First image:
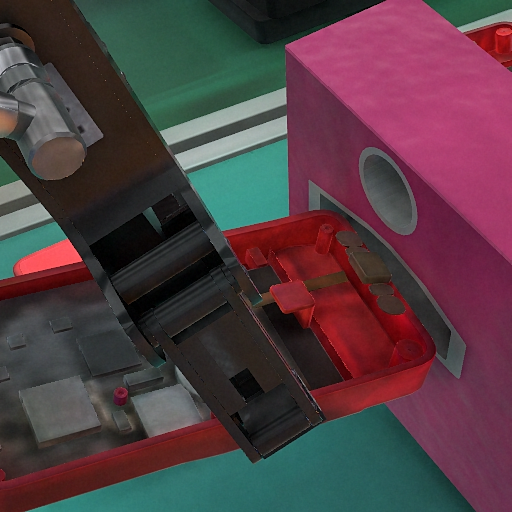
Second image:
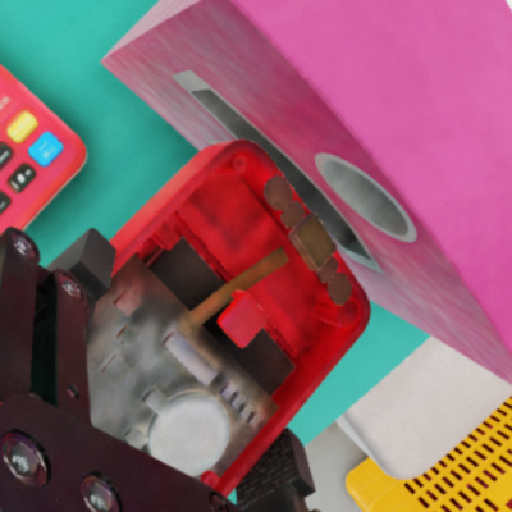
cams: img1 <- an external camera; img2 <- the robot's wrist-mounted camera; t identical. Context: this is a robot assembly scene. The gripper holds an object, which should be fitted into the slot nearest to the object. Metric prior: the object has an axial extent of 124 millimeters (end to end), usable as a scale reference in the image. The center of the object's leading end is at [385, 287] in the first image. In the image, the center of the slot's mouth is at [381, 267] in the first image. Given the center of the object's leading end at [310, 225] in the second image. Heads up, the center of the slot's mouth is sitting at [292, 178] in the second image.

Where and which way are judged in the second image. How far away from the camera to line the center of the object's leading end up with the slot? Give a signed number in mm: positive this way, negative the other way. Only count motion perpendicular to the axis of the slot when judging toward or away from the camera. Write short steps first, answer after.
The second image: leading end at [310, 225], slot at [292, 178]
The first image: leading end at [385, 287], slot at [381, 267]
Let g be the gap along the axis, d the offset away from the second image's camera, and s the offset to the right in the second image
s ≈ 11.1 mm
In the second image it looks 5.9 mm out along the axis: 0.97 g + 0.23 d - 0.01 s = 5.9
In the first image it looks 5.4 mm across the axis (down is positive): 0.86 d + 0.51 s = 5.4
Solving: g = 6.3 mm, d = -0.3 mm
So: 0.3
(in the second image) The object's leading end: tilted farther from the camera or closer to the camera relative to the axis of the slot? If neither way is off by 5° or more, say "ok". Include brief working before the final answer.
If it were straight, the object would be seen about 79° from end-on
It's seen about 65° from end-on
Its tail end leans 79 - 65 = 14° closer to the camera, so its leading end points farther from the camera
So: farther
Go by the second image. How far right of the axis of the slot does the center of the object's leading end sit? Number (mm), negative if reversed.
11.1
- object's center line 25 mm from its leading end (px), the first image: [307, 307]
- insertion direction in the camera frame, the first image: [0.84, -0.43, 0.32]
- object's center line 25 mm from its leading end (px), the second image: [246, 298]
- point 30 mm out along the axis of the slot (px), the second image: [213, 269]
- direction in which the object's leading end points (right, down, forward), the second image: [0.64, -0.76, 0.12]
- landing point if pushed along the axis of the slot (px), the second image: [326, 207]
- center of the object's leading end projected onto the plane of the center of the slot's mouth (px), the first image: [402, 277]
